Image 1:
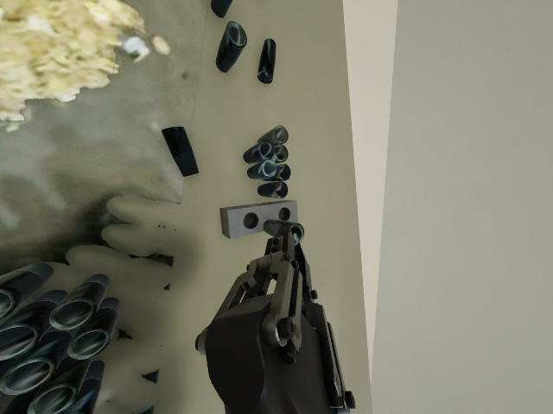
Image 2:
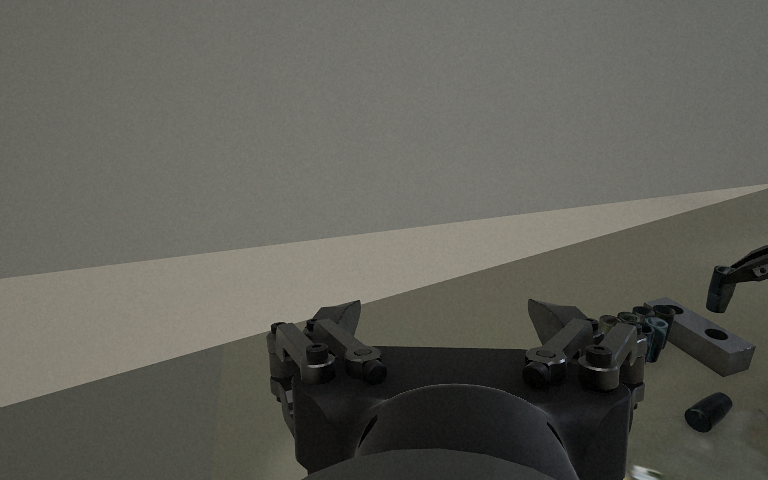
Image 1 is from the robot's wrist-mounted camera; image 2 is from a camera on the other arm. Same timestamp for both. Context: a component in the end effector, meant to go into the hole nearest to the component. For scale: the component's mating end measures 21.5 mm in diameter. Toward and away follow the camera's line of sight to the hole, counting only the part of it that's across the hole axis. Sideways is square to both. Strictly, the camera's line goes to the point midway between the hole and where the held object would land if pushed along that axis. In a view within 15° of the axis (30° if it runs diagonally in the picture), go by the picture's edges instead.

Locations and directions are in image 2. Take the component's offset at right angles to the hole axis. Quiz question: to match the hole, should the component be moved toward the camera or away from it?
Toward it
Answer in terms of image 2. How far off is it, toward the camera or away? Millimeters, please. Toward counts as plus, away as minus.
-11.7 mm
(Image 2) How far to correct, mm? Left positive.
-7.4 mm
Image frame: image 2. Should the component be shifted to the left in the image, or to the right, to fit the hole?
It should be shifted to the right.
